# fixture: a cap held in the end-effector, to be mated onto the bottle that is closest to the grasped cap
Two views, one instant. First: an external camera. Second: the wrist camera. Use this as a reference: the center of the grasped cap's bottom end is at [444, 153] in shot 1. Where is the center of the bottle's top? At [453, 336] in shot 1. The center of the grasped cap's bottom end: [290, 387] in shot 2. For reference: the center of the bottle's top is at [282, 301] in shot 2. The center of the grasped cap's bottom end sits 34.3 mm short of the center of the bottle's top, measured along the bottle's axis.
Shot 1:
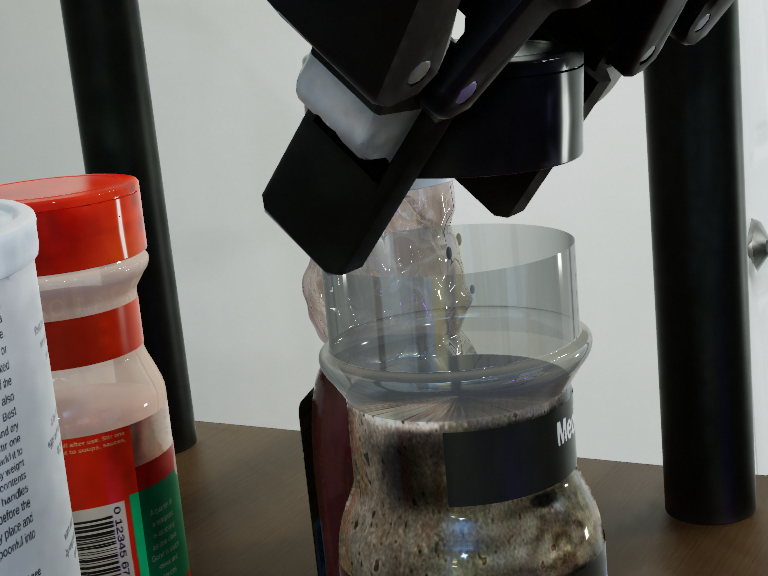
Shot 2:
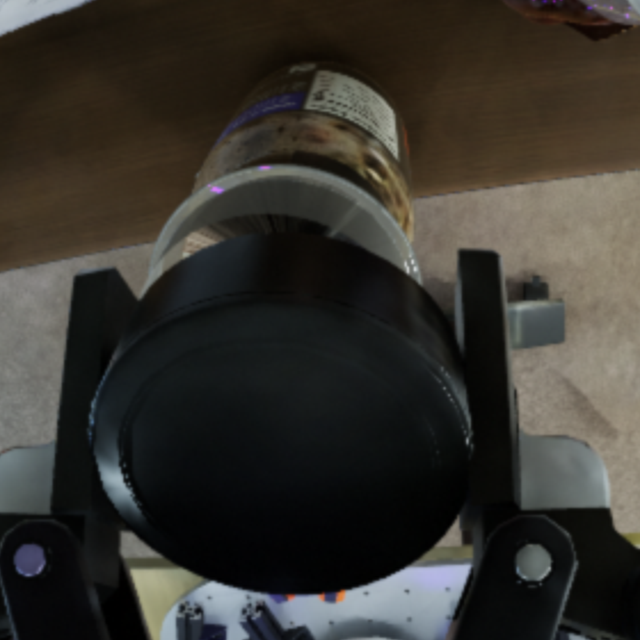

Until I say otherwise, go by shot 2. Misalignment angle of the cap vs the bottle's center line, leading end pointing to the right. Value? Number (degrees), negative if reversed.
-1
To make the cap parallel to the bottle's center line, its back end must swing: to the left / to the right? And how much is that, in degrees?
1 degree left
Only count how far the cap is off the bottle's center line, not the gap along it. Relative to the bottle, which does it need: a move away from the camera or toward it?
away
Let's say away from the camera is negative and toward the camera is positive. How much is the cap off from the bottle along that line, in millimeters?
+3 mm
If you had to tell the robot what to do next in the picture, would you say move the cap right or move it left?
I'd say move it left.
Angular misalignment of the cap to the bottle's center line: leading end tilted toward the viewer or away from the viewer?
toward
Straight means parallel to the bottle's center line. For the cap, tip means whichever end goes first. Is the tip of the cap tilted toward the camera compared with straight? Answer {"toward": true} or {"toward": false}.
{"toward": true}
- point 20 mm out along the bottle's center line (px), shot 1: [445, 233]
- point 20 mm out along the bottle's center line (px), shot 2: [270, 354]
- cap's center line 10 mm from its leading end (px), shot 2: [283, 429]
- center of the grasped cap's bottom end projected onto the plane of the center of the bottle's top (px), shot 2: [307, 289]
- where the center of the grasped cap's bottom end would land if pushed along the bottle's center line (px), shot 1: [458, 329]
